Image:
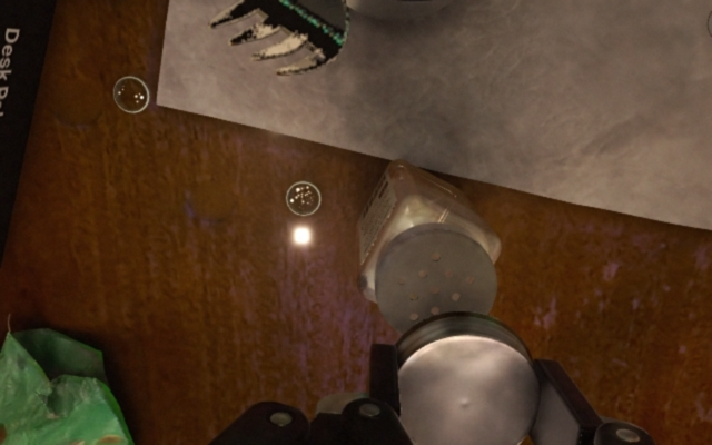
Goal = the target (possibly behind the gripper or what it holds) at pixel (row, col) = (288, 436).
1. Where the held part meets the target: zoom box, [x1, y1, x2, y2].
[290, 115, 620, 445]
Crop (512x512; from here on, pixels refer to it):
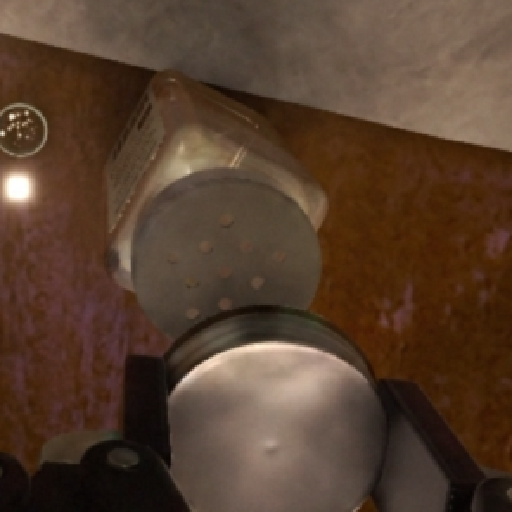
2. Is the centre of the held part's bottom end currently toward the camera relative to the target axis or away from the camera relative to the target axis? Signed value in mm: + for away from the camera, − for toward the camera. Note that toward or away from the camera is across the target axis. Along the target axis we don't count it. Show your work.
Leading end at [261, 407], target at [227, 270]
Gap along the axis ≈ 24.7 mm
Pushed straight on, it lands at [241, 346]
Its miss has a component of 76.8 px away from the camera
Scale that way ≈ 4.26 px/mm
Offset = 76.8 / 4.26 = 18.0 mm
So: 18.0
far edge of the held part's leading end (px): [292, 499]
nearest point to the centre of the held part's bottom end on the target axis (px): [245, 321]
